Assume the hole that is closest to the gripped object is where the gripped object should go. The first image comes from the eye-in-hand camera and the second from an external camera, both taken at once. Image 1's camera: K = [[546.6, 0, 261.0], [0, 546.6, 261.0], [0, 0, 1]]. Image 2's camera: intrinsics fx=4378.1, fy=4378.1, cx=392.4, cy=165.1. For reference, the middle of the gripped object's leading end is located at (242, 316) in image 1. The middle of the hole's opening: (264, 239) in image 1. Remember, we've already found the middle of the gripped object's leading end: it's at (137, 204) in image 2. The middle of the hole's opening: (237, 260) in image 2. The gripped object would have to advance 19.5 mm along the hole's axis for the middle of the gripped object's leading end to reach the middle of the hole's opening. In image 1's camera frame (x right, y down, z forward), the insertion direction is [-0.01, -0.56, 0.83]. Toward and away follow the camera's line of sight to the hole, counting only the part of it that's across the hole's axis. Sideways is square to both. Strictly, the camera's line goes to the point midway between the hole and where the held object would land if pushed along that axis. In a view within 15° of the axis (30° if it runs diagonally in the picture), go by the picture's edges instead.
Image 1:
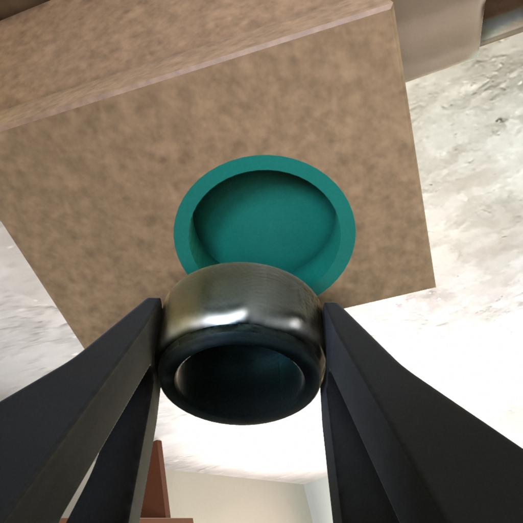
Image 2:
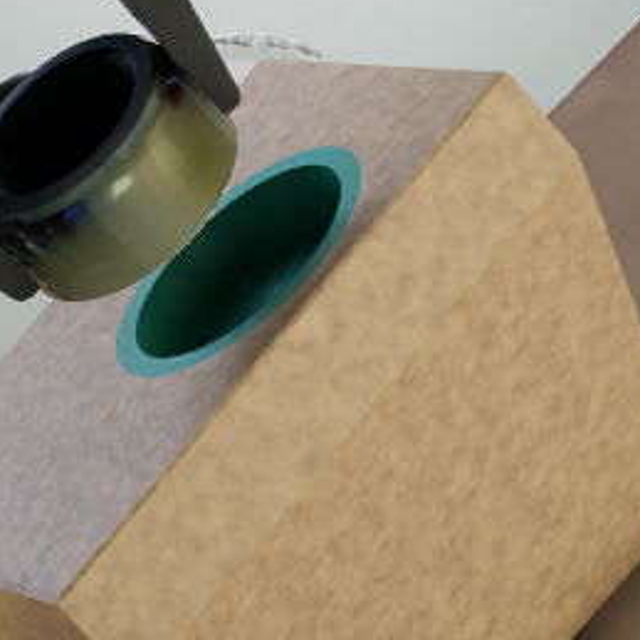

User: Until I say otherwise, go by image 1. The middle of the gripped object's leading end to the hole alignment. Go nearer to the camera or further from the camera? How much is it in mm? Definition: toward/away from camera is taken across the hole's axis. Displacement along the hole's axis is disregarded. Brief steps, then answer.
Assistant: Image 1: leading end at (242, 316), hole at (264, 239)
Image 2: leading end at (137, 204), hole at (237, 260)
Let g be the gap along the axis, d the offset away from image 1's camera, and s the offset to the right in image 1
s ≈ -4.9 mm
In image 1 it looks 16.9 mm out along the axis: 0.53 g + 0.85 d + 0.03 s = 16.9
In image 2 it looks 14.9 mm out along the axis: 0.92 g - 0.38 d = 14.9
Solving: g = 19.5 mm, d = 7.9 mm
=> Nearer, 7.9 mm
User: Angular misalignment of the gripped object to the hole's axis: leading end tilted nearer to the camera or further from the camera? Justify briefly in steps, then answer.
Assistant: Leading end at (242, 316)
10 mm back along its center line: (241, 352)
If it were straight, that would be at (241, 347)
The difference has a component of 5.8 px further from the camera
At about 3.54 px/mm, that's 5.8 / 3.54 = 1.6 mm
Its tail end leans asin(1.6 / 10) = 9° that way, so its leading end points nearer to the camera
=> Nearer
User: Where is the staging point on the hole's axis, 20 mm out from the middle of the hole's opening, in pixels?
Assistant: (265, 289)
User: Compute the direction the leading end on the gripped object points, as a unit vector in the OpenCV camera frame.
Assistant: [0.01, -0.69, 0.73]
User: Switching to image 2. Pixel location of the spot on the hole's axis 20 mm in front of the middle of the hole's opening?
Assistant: (147, 162)
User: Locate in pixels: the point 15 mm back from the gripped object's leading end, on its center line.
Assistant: (71, 135)
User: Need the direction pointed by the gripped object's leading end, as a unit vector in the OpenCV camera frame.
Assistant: [0.56, 0.63, 0.54]
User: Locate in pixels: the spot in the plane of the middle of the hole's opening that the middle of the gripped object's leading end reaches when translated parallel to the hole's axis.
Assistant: (226, 300)
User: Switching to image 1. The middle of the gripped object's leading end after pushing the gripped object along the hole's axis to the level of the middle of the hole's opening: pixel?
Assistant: (244, 266)
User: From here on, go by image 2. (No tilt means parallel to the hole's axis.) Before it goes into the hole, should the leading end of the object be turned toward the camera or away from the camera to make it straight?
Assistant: toward
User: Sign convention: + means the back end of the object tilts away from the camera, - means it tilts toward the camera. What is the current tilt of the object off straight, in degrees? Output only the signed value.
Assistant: -9
